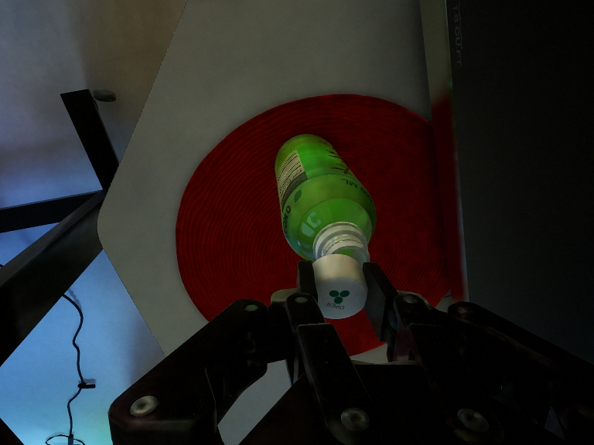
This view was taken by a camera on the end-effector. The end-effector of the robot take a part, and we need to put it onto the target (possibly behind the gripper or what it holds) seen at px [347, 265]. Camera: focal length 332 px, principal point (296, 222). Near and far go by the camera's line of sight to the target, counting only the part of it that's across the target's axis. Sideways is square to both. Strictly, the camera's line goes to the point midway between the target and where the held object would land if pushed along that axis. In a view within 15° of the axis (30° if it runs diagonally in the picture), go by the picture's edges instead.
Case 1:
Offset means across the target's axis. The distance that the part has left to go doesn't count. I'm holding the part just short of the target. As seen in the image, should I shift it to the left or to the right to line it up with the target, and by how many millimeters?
To the right, 9 mm
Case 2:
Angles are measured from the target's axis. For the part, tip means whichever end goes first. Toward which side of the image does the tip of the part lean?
Right
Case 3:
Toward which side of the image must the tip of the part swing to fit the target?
Left
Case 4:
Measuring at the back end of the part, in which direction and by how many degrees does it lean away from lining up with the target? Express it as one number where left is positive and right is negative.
+6°
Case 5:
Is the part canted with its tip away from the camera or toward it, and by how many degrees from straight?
Tip toward the camera, 5°
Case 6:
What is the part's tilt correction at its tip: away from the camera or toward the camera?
The tip needs 5° away from the camera.
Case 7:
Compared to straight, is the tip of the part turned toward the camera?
Yes
